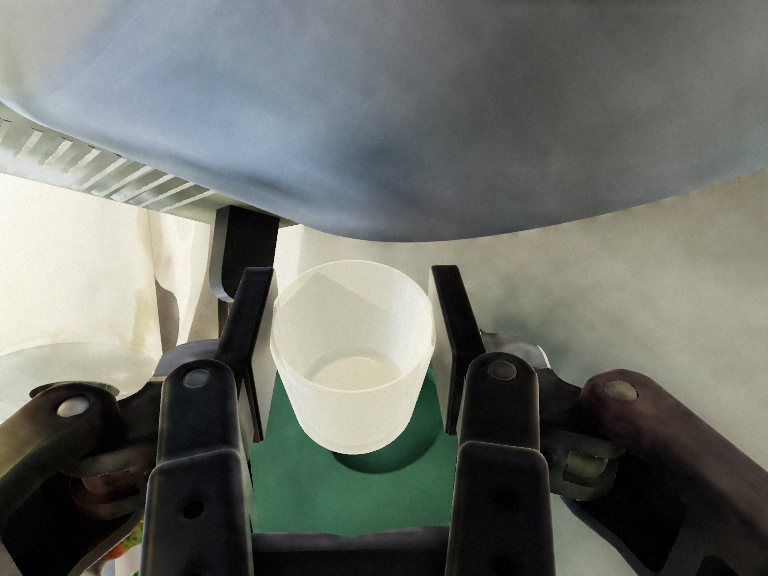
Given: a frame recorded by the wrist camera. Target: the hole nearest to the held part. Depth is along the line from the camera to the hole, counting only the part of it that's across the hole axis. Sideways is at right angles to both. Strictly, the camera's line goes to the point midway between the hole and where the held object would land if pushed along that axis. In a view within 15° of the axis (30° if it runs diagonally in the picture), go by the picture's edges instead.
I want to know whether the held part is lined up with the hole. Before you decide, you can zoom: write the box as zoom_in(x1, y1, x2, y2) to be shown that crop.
zoom_in(220, 270, 480, 530)
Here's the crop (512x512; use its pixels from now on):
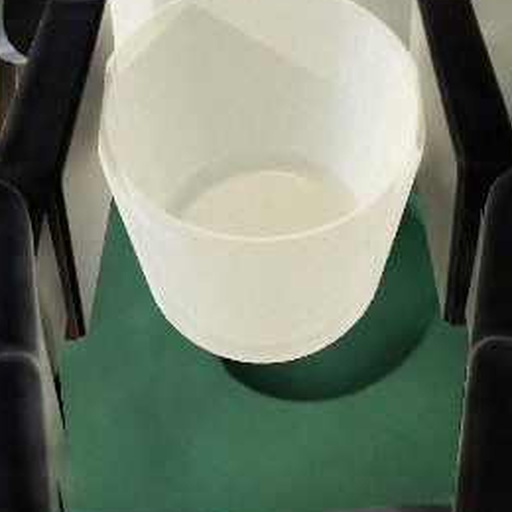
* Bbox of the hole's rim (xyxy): [192, 161, 444, 401]
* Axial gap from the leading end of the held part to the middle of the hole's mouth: 7.2 mm
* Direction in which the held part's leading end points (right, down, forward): [-0.03, 0.64, 0.77]
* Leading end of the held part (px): (264, 257)
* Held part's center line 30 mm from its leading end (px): (262, 140)
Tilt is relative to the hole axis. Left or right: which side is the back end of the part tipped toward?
Right
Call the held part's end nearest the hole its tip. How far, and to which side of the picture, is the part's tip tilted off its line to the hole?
13.9° to the left
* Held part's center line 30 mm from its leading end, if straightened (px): (201, 151)
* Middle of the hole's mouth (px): (315, 272)
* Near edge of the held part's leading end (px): (315, 356)
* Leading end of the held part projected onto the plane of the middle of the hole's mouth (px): (277, 278)
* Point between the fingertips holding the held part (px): (261, 56)
